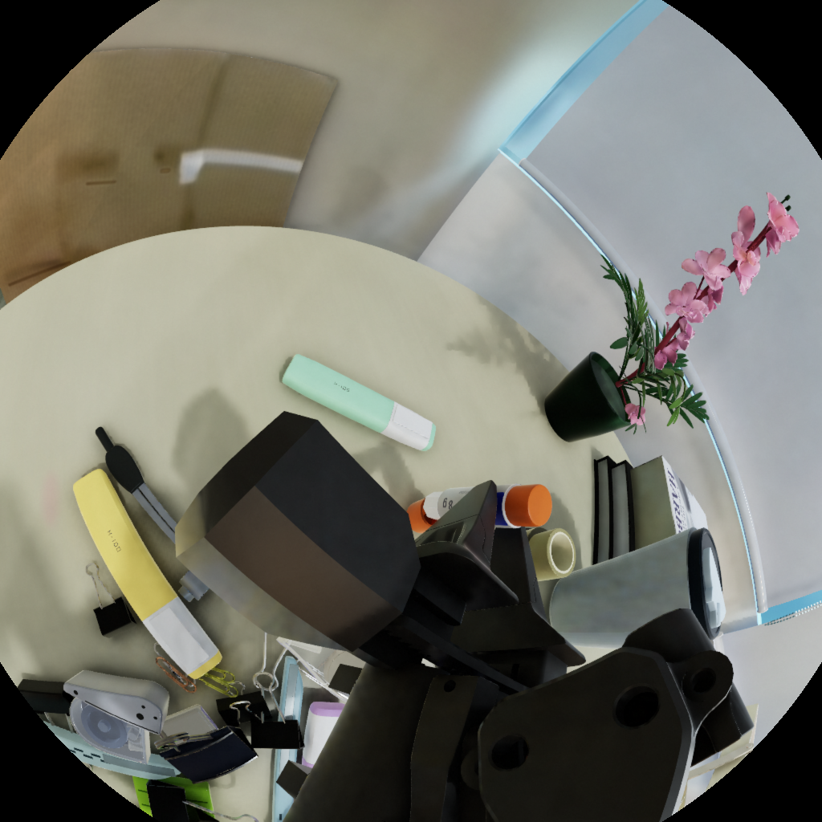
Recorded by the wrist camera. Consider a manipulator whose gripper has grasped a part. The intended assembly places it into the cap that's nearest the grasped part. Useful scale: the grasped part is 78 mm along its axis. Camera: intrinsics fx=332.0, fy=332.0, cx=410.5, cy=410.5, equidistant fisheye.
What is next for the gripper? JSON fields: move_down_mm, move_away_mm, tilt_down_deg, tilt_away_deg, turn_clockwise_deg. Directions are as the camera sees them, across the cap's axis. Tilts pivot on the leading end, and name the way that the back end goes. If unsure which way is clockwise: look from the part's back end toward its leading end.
{"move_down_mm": 3.7, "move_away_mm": 3.2, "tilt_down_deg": -13, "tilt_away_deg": 4, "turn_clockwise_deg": 0}
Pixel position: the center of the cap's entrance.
(434, 512)
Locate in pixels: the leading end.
(434, 505)
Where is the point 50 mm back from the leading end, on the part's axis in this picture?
(494, 506)
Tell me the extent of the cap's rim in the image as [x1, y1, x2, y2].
[422, 498, 446, 526]
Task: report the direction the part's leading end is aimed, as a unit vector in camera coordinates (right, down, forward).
[-0.52, 0.22, 0.83]
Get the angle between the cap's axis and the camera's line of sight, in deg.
36.8°
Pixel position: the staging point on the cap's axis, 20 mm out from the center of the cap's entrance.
(454, 504)
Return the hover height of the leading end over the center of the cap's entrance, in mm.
6.4 mm
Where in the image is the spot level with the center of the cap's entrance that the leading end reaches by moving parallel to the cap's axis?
(428, 508)
